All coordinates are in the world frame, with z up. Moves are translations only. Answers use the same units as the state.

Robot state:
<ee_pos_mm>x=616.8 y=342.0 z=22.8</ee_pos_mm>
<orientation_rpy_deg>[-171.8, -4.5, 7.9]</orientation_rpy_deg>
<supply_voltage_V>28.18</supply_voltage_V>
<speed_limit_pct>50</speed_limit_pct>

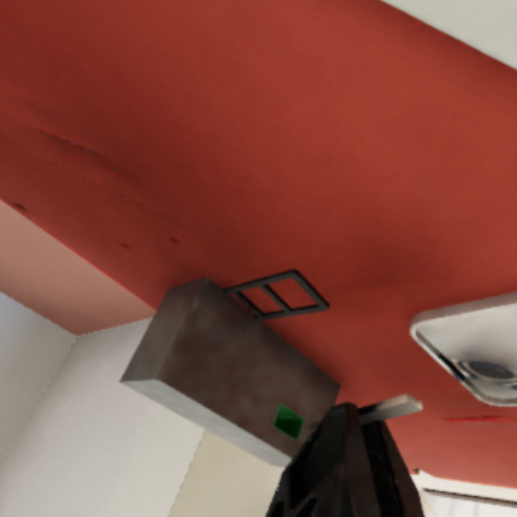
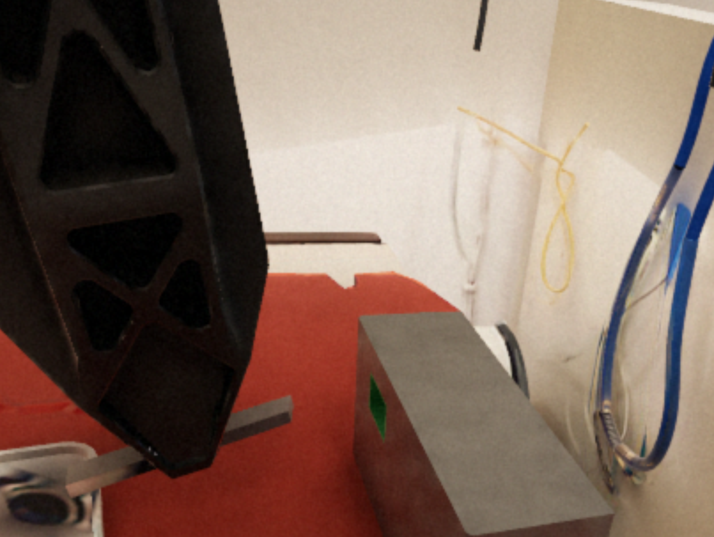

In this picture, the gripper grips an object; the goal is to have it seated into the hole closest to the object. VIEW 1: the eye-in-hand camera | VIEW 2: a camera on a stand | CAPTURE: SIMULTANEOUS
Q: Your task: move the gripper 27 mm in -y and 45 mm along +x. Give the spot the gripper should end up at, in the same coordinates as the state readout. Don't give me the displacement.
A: x=661.8 y=315.0 z=22.8
